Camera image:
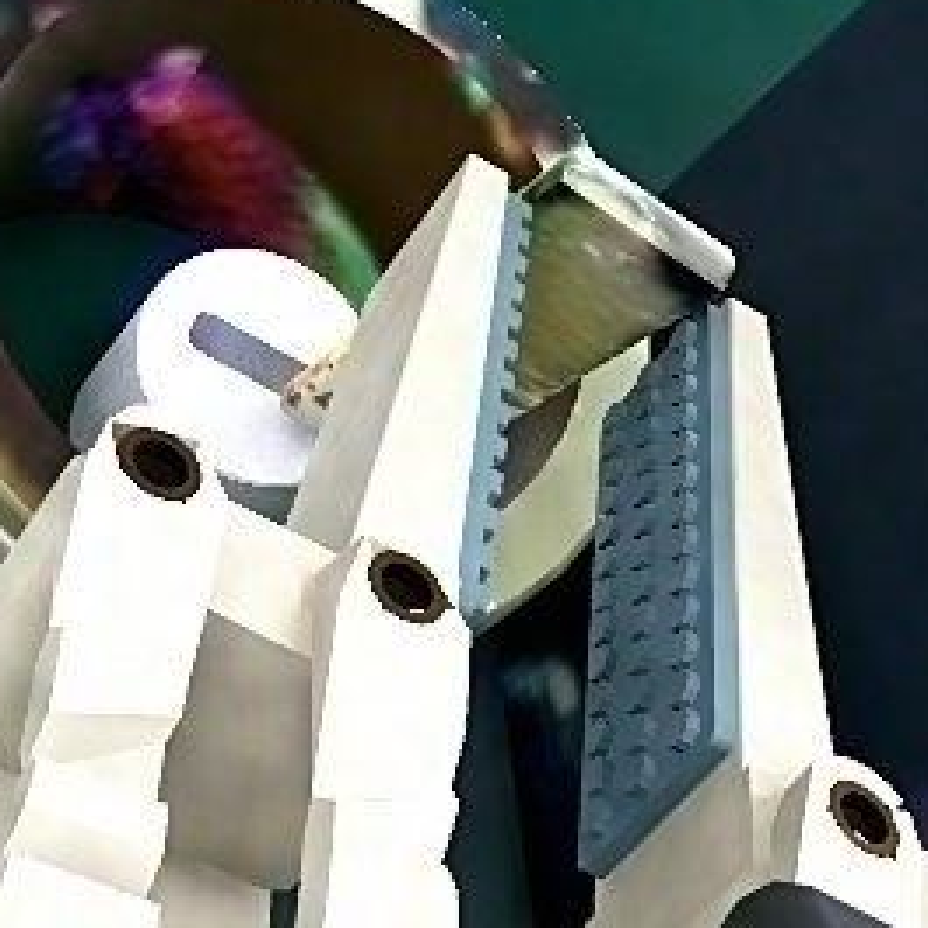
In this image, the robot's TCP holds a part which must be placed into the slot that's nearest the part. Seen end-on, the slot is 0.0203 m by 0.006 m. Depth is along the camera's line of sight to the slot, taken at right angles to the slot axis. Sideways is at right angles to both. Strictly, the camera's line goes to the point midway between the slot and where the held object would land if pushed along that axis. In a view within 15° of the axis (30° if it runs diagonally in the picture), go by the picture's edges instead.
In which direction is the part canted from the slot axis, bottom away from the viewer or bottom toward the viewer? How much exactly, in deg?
Away, 9°

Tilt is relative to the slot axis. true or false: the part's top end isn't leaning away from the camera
true

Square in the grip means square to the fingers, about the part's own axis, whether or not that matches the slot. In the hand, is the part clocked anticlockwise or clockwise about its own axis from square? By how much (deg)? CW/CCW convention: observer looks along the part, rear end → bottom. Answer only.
Clockwise, 7°

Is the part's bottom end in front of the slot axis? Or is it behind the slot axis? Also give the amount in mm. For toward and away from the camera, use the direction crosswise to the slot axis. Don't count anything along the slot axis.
In front, 1.2 mm

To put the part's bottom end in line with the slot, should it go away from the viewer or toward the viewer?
Away

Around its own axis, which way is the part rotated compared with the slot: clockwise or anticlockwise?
Clockwise
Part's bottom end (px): (345, 435)
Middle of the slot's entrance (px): (261, 362)
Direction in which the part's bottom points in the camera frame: [-0.39, 0.38, 0.84]
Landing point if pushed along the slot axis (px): (336, 445)
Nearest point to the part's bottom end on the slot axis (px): (270, 352)
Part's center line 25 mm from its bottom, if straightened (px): (432, 350)
